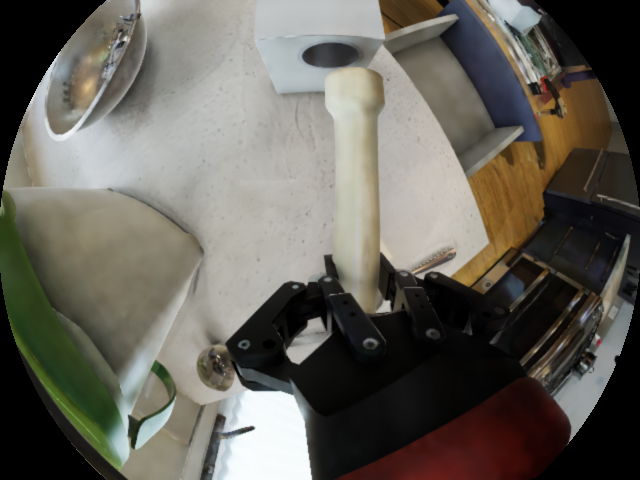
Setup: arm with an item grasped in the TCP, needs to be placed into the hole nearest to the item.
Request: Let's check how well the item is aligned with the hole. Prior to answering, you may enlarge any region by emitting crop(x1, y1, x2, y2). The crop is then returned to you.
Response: crop(160, 0, 510, 350)
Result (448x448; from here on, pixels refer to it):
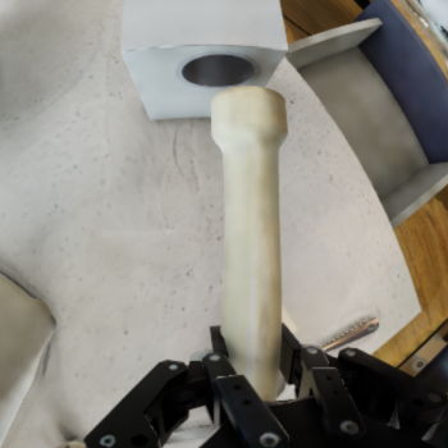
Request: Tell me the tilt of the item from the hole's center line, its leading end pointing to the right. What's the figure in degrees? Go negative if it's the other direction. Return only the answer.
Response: +0.6
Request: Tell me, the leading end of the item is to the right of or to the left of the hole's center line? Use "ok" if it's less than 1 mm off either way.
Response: right
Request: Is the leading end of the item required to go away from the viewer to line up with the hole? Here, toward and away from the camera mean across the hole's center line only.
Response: yes
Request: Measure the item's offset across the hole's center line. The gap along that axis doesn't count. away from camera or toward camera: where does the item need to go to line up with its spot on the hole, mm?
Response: away from camera, 2.7 mm
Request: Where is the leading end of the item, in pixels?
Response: (248, 99)
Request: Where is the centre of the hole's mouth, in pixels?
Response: (218, 72)
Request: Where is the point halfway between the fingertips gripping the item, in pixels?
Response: (246, 339)
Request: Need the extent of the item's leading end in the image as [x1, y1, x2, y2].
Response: [211, 83, 284, 111]
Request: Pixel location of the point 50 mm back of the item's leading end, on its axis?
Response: (252, 188)
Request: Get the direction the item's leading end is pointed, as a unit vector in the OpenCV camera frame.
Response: [-0.03, -0.95, -0.30]
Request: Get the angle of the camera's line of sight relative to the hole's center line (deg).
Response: 60.5°
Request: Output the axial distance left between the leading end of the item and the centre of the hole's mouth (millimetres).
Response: 19.8 mm
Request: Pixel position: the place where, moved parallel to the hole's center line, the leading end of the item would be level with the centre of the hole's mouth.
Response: (245, 69)
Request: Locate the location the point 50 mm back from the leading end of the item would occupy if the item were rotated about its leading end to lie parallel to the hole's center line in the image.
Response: (253, 188)
